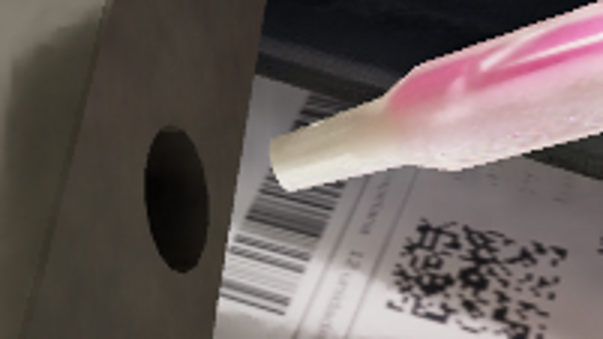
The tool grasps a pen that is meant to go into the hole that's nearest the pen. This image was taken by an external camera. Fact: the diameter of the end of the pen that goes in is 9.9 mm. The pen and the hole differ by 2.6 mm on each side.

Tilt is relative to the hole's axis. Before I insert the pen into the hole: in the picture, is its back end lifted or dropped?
Lifted

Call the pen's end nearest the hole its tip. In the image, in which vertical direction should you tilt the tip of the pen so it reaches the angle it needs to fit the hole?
Up

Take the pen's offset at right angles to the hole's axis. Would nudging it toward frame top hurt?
Yes

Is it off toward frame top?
Yes

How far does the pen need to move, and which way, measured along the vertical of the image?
3 mm toward the bottom

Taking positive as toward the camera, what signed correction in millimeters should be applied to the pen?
-3 mm

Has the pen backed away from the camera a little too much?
No

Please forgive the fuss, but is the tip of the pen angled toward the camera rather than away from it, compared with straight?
No

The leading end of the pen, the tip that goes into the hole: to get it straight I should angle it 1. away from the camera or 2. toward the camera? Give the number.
2

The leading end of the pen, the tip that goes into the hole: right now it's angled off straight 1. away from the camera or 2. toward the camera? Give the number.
1
